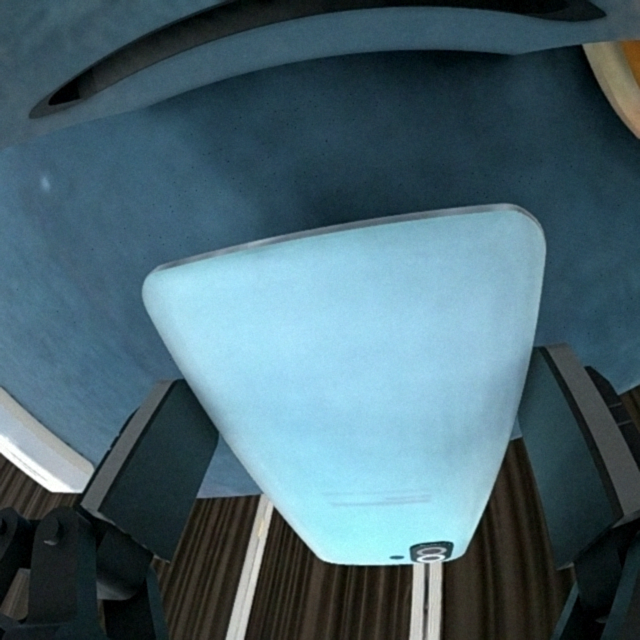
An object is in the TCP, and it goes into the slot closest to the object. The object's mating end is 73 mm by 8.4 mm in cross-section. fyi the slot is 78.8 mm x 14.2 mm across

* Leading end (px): [309, 230]
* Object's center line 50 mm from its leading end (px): [364, 437]
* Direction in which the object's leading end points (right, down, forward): [-0.24, -0.82, -0.52]
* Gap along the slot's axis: 33 mm
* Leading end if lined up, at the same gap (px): [307, 232]
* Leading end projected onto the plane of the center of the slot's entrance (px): [269, 10]

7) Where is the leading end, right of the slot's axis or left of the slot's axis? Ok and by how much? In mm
0 mm

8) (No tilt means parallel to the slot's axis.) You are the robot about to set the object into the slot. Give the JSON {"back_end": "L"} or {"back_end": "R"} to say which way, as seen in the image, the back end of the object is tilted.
{"back_end": "R"}

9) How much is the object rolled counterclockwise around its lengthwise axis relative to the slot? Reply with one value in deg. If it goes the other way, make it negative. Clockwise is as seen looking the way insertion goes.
-0.7

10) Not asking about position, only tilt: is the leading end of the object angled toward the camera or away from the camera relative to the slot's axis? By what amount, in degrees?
Away, 4.9°

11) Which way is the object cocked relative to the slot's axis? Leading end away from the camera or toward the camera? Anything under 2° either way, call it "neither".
Away
